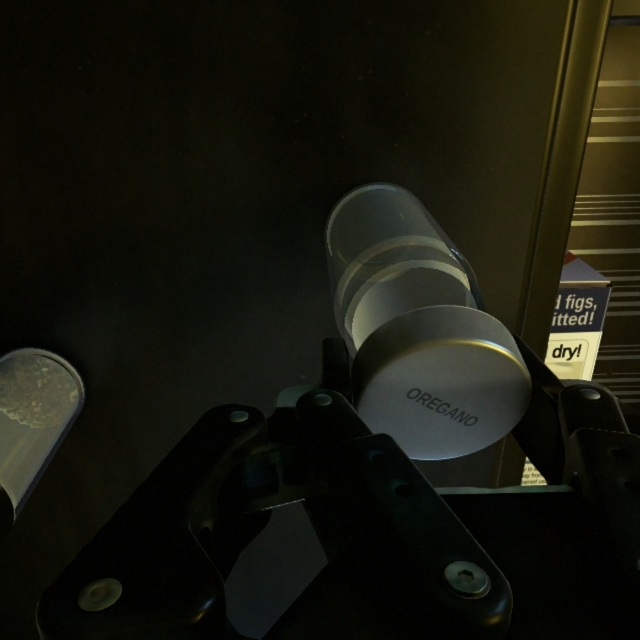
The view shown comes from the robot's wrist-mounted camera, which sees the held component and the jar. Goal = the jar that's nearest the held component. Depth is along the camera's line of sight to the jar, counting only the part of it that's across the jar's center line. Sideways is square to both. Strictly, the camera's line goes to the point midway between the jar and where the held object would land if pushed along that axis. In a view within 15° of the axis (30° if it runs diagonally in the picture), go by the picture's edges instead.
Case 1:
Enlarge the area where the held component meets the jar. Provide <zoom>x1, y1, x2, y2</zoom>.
<zoom>270, 160, 560, 450</zoom>
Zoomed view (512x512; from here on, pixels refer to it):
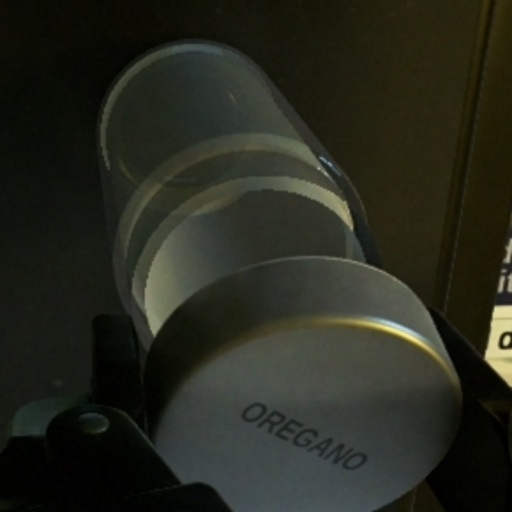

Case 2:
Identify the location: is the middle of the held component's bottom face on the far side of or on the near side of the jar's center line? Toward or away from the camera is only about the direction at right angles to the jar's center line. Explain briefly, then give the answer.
Leading end at [287, 369], jar at [243, 262]
Gap along the axis ≈ 20.4 mm
Pushed straight on, it lands at [261, 308]
Its miss has a component of 49.5 px to the far side
Scale that way ≈ 5.15 px/mm
Offset = 49.5 / 5.15 = 9.6 mm
Answer: Far side

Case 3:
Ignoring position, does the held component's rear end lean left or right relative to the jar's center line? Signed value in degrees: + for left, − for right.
6

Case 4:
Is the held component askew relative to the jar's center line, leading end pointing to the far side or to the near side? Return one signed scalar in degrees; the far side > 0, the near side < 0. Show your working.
If it were straight, the held component would be seen about 34° from end-on
It's seen about 46° from end-on
Its rear end leans 46 - 34 = 12° to the far side, so its leading end points to the near side
Answer: -12
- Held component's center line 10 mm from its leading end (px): [300, 417]
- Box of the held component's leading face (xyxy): [143, 254, 435, 465]
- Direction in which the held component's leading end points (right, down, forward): [-0.02, -0.63, 0.78]
